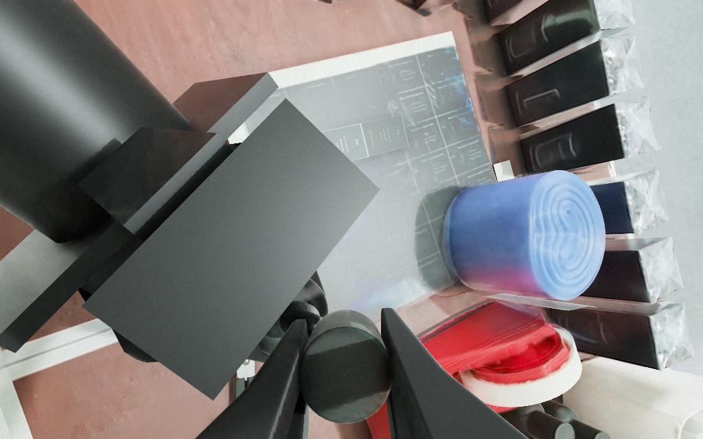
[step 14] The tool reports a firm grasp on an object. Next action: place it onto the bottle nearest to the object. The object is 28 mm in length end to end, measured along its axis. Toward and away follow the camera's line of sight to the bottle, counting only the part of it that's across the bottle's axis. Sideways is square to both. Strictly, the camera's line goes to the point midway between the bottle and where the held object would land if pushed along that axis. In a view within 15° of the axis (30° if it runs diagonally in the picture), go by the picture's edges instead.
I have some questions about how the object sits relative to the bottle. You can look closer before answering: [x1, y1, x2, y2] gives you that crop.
[280, 249, 470, 439]
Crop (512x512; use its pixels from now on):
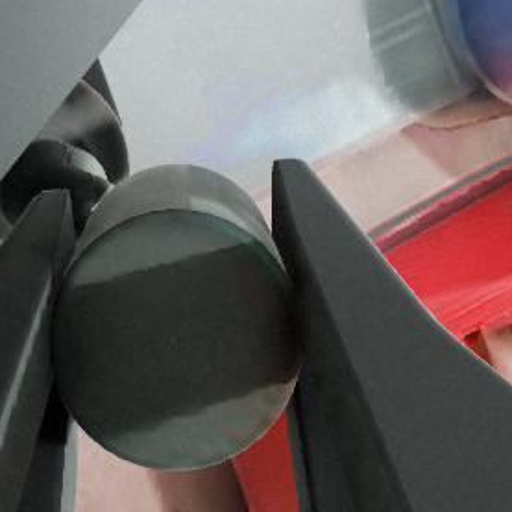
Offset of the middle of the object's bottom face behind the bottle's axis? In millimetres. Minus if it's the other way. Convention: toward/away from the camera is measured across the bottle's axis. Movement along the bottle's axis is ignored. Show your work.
Leading end at [176, 262], bottle at [89, 211]
Gap along the axis ≈ 28.7 mm
Pushed straight on, it lands at [92, 214]
Its miss has a component of 4.4 px away from the viewer
Scale that way ≈ 7.25 px/mm
Offset = 4.4 / 7.25 = 0.6 mm
So: 0.6
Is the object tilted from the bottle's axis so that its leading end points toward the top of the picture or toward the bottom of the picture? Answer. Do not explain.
up
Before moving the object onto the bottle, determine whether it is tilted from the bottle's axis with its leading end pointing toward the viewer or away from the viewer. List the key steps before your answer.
Leading end at [176, 262]
20 mm back along its center line: [176, 313]
If it were straight, that would be at [261, 310]
The difference has a component of 66.2 px toward the viewer
At about 10.08 px/mm, that's 66.2 / 10.08 = 6.6 mm
Its back end leans asin(6.6 / 20) = 19° that way, so its leading end points away from the viewer
So: away
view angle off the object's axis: 13°
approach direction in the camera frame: [-0.39, 0.06, 0.92]
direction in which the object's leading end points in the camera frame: [-0.01, 0.08, 1.00]
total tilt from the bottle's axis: 22°
